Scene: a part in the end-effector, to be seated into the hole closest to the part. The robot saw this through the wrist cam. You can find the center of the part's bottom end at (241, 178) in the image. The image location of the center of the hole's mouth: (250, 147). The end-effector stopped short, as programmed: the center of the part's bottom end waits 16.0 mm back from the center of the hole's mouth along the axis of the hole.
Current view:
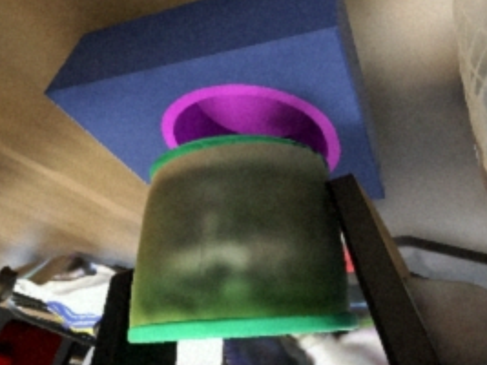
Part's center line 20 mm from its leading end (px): (243, 256)
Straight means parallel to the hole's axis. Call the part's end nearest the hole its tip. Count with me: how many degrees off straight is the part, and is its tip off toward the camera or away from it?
5 degrees, toward the camera.
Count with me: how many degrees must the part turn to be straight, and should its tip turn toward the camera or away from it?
5 degrees, away from the camera.
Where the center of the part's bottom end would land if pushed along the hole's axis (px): (248, 130)
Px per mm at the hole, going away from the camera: 1.7
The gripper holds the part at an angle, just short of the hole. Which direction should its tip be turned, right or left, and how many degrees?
Right, 10 degrees
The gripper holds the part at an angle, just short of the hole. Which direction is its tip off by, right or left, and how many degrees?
Left, 10 degrees
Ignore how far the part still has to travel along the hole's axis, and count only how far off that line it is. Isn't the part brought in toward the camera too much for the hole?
Yes
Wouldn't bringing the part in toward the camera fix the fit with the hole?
No
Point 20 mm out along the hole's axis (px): (241, 206)
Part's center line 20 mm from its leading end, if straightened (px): (229, 253)
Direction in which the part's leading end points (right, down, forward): [-0.04, -0.81, 0.59]
